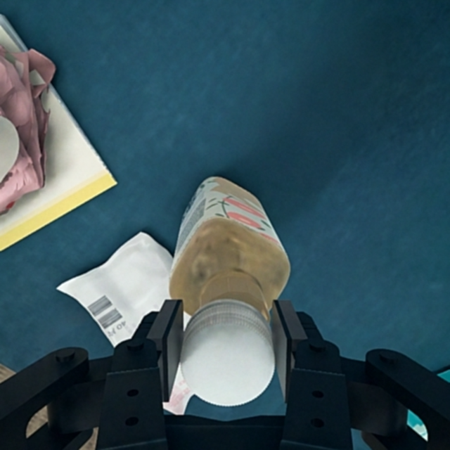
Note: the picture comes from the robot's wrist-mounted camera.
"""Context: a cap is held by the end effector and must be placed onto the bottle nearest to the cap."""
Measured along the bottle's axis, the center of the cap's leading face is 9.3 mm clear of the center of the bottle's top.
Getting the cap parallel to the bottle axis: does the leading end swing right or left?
left
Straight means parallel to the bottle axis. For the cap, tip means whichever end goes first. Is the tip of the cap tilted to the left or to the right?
The tip is tilted to the right.
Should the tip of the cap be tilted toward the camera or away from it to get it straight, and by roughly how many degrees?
Toward the camera, 6.3°
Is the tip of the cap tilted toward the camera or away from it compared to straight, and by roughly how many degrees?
Away from the camera, 6.3°
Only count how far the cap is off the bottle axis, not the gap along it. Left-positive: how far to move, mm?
-4 mm
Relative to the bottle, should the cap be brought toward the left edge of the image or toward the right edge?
It should be brought toward the right edge.
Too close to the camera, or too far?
Too far.
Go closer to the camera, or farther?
Closer.
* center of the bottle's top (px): (234, 323)
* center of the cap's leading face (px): (227, 340)
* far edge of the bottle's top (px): (237, 353)
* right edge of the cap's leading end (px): (272, 336)
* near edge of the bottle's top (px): (231, 291)
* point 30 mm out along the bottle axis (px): (240, 368)
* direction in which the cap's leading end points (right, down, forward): [0.01, -0.20, 0.98]
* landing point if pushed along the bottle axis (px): (226, 328)
